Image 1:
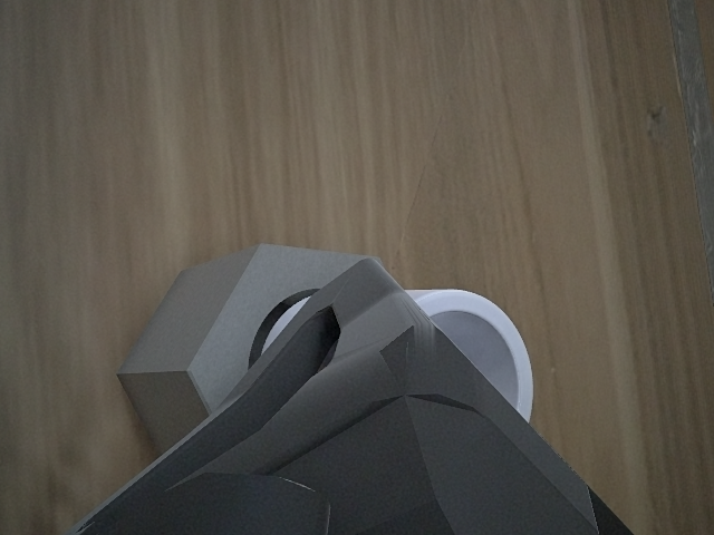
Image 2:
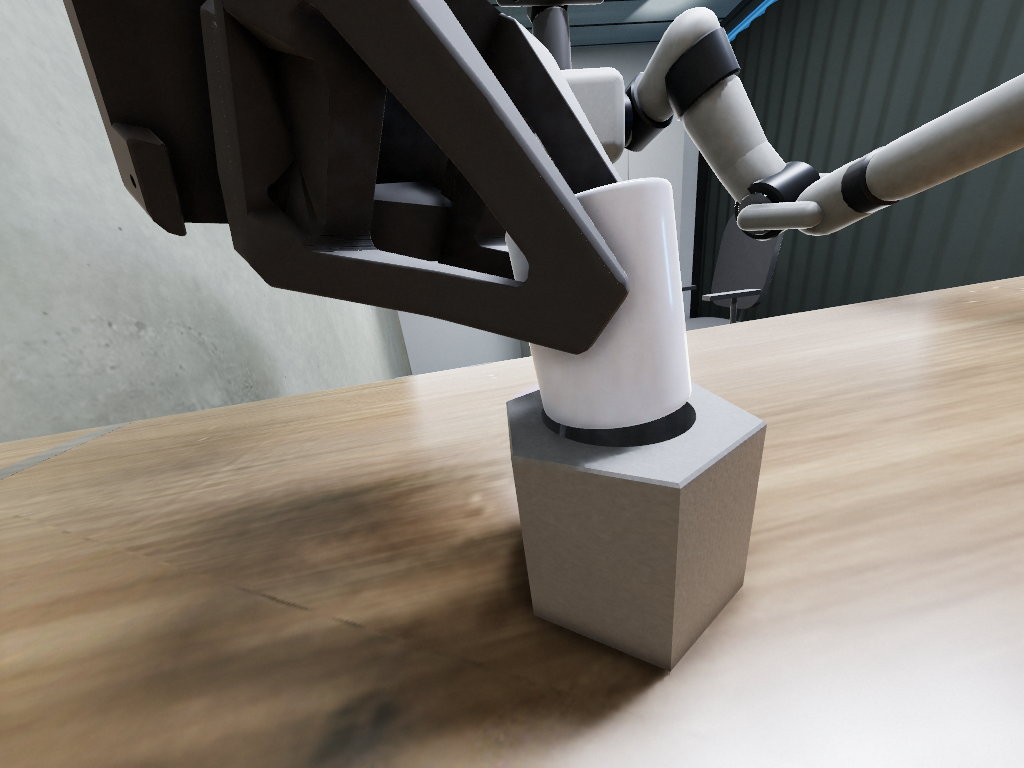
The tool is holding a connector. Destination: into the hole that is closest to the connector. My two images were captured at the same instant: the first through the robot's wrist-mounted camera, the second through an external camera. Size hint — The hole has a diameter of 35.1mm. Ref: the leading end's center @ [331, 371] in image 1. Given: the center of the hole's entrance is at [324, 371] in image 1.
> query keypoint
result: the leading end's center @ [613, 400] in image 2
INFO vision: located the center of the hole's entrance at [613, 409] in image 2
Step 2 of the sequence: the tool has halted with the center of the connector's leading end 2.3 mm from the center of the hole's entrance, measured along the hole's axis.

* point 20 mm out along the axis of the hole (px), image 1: [380, 370]
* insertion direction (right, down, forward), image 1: [-0.57, 0.13, 0.81]
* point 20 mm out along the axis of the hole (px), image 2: [611, 327]
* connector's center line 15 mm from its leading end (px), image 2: [603, 339]
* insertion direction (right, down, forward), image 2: [0.13, 0.94, 0.33]
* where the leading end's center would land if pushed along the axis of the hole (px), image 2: [613, 409]
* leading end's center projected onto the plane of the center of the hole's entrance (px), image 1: [325, 372]

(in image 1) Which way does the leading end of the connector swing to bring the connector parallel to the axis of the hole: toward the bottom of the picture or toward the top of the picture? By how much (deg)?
down, 5.8 deg

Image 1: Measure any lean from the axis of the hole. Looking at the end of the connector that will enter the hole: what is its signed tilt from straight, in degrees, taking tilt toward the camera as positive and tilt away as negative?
-4.7°
